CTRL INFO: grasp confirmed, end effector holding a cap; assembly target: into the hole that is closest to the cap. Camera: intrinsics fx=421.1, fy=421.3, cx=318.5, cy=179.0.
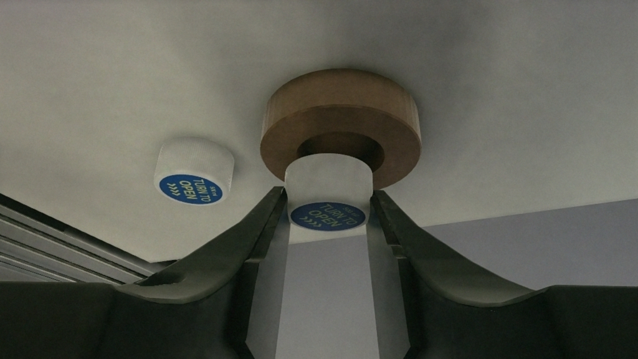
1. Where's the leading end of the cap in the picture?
(328, 175)
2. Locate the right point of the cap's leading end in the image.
(372, 175)
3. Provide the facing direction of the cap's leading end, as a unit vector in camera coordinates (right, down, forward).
[0.03, -0.89, 0.46]
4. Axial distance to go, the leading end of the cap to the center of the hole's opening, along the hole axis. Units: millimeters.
6 mm
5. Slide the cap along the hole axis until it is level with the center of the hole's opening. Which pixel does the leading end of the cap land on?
(328, 161)
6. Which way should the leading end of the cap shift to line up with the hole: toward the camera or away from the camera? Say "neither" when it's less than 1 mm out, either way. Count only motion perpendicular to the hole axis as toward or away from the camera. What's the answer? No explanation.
Toward
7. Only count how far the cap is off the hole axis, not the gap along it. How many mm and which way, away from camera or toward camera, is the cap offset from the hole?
2 mm away from the camera.
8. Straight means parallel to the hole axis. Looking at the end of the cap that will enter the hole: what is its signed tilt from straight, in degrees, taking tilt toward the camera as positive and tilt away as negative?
3°
